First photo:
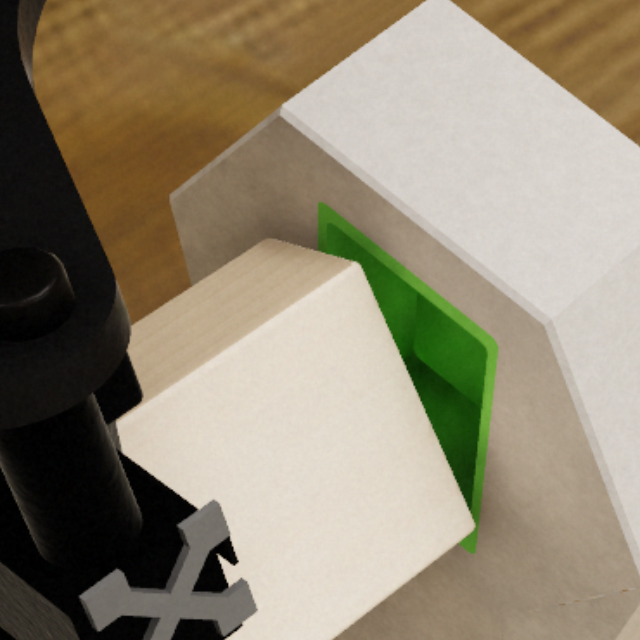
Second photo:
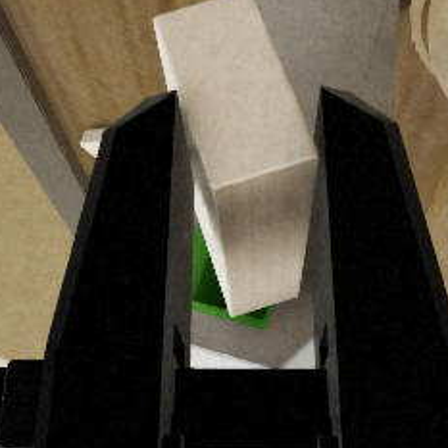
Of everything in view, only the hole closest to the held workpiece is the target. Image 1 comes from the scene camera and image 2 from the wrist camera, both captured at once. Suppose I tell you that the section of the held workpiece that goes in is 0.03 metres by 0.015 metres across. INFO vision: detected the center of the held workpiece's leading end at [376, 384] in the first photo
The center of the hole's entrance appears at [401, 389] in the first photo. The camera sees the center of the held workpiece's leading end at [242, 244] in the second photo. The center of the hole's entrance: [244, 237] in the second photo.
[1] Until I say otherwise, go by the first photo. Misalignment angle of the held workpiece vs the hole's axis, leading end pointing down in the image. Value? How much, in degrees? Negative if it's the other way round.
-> +3.9

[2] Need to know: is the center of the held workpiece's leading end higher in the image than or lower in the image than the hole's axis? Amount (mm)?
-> higher, 1.9 mm

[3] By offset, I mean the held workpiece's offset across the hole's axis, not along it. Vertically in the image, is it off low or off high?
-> High

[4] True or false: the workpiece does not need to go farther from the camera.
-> False

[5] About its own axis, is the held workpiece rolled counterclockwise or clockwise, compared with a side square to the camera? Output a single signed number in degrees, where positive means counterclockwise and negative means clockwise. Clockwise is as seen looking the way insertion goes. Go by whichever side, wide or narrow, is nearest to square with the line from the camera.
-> -28.9

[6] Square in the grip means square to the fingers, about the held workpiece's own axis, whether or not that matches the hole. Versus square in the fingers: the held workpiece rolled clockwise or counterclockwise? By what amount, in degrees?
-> counterclockwise, 18.0°

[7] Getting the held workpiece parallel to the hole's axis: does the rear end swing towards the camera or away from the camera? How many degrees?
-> towards, 0.9°

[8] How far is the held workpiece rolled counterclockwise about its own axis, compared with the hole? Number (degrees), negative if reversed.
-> +35.3
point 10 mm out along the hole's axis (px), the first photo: [326, 452]
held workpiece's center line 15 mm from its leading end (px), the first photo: [252, 472]
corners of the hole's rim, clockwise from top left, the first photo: [327, 218], [488, 347], [467, 540], [327, 425]
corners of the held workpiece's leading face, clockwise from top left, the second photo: [190, 195], [254, 175], [299, 296], [230, 318]
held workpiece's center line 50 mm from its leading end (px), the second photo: [234, 120]
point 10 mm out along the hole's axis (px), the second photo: [240, 217]
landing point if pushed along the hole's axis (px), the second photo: [243, 249]
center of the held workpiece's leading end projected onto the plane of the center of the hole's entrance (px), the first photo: [396, 368]

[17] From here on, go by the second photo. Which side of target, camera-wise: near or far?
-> Near.

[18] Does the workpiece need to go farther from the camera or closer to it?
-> Farther from the camera, by 2.8 mm.
